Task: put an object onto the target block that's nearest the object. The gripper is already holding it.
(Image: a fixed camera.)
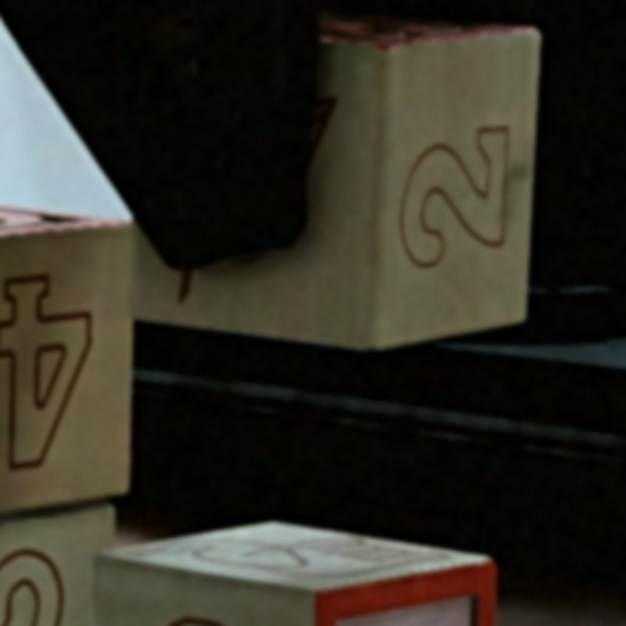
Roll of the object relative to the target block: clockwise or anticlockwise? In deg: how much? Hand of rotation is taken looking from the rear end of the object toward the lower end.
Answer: 7° anticlockwise
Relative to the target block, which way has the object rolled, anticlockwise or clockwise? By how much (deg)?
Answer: 7° anticlockwise
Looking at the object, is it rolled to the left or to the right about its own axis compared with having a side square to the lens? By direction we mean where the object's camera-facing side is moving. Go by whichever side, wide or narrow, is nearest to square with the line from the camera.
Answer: Left
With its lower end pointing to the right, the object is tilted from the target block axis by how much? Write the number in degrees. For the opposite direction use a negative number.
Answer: -1
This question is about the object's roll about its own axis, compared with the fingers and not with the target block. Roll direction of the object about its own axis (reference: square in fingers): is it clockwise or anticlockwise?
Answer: Anticlockwise
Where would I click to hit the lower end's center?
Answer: [327, 321]
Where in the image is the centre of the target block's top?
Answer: [295, 553]
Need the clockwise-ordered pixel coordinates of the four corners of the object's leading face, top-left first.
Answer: [120, 319], [283, 291], [531, 323], [373, 353]
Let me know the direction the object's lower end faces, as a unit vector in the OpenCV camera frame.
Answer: [-0.03, 0.98, 0.18]
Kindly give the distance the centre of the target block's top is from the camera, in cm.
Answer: 59.5 cm
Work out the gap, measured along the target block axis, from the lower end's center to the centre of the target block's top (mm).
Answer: 24
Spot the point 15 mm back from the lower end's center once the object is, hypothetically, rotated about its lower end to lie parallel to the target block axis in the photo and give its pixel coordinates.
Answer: [331, 173]
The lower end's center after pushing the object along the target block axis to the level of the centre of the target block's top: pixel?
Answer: [320, 557]
